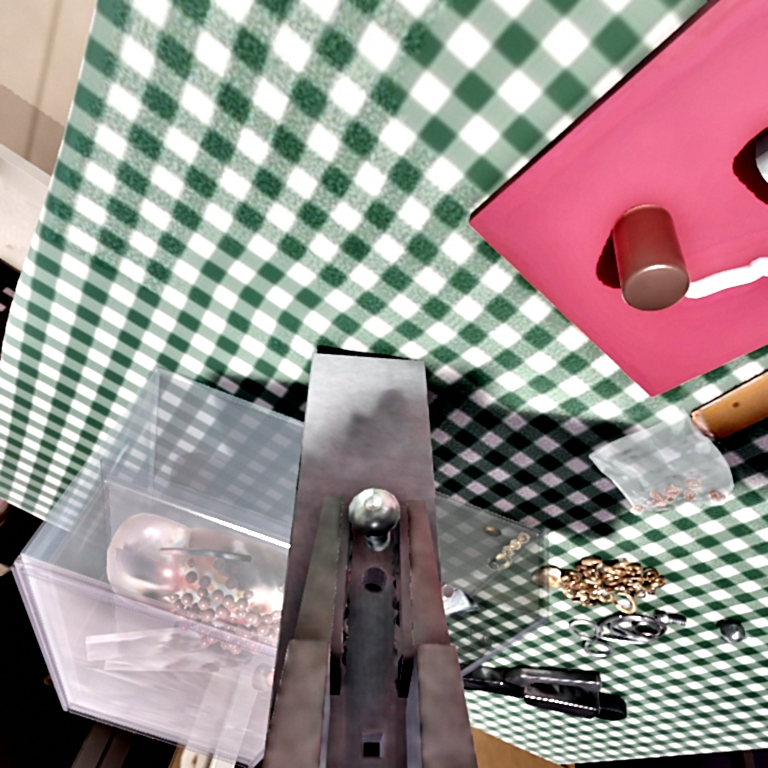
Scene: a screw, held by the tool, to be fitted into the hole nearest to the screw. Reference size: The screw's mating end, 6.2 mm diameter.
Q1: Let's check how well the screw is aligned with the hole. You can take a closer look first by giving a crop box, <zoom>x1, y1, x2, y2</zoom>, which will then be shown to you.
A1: <zoom>290, 460, 450, 620</zoom>
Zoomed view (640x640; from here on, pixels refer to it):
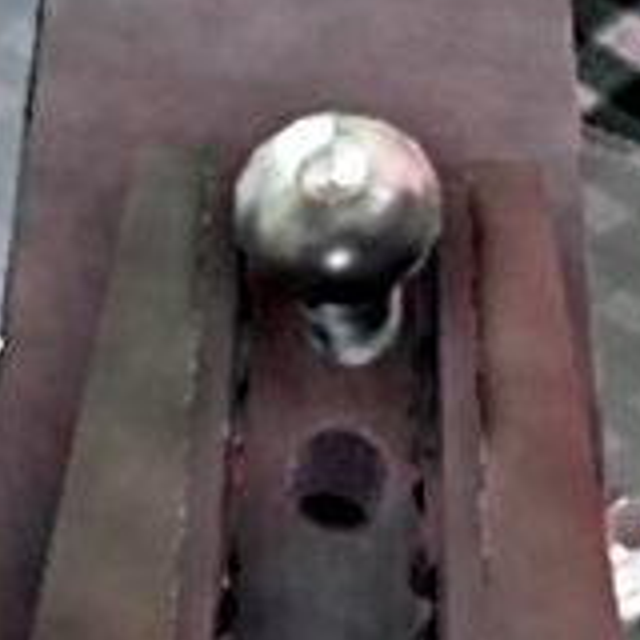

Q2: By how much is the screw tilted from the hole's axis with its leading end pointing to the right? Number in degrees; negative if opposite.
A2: 10

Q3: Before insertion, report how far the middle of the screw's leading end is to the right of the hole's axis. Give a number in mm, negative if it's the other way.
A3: -1.0

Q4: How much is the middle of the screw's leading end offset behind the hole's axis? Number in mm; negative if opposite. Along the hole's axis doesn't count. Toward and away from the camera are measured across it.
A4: 3.1
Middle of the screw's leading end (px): [353, 320]
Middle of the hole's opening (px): [337, 478]
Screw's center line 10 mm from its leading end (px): [340, 229]
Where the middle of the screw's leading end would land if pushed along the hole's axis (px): [332, 431]
